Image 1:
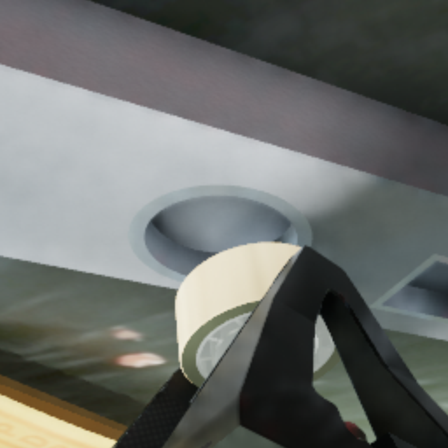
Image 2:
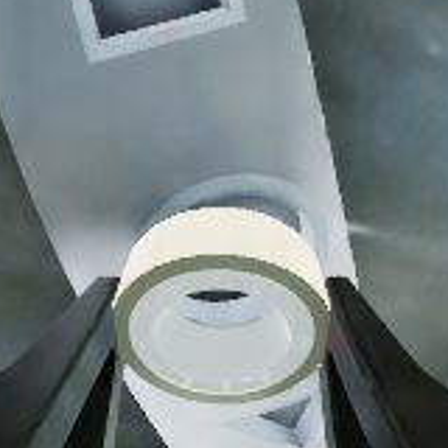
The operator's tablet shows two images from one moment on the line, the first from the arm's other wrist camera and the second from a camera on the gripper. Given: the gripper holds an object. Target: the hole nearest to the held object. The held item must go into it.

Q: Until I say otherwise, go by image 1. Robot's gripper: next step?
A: Tilt the object's tail end 8° left and 11° away from the camera, pivoting on its leading end. Shift the object 10 mm left and 2 mm away from the camera. Then push it straight in.
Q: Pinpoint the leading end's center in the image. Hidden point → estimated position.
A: [256, 297]
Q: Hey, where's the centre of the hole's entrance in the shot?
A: [221, 242]
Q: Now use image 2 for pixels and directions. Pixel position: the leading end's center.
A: [223, 288]
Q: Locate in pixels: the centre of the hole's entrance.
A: [235, 262]
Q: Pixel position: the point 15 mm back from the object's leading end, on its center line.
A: [221, 332]
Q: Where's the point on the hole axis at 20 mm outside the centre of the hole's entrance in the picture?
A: [256, 308]
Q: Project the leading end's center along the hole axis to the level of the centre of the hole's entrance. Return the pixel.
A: [206, 245]
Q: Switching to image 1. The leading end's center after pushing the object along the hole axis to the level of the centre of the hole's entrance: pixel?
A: [255, 238]
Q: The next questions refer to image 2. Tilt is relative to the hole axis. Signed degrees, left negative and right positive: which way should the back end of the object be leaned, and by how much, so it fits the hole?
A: +13°
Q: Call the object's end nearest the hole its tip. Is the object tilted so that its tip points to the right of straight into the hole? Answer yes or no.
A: yes
